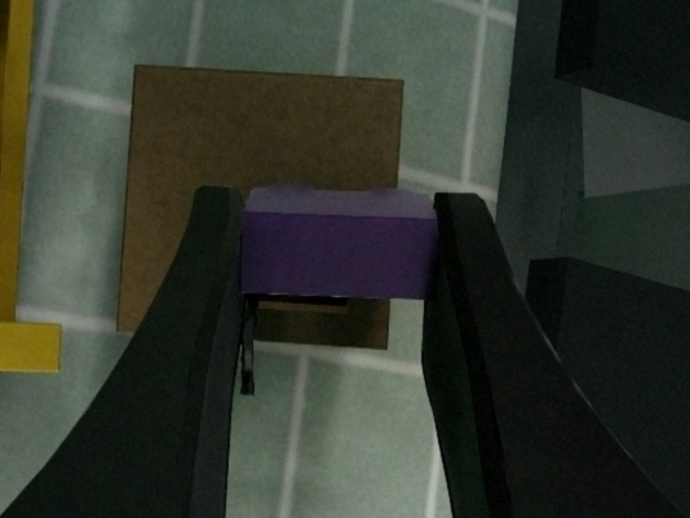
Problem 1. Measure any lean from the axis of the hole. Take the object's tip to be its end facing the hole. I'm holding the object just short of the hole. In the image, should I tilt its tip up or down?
Down
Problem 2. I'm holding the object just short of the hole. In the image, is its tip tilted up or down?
Up
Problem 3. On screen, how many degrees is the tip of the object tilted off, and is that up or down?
12°, up
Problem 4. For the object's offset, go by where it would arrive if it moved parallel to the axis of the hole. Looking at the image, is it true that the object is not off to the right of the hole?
No
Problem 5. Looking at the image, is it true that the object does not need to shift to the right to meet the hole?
Yes
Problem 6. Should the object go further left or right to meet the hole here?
left
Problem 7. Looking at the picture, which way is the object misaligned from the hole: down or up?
Up
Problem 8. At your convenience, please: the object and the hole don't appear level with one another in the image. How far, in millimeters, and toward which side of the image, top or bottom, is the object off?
Toward the top, 12 mm
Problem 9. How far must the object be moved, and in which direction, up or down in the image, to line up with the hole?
12 mm down
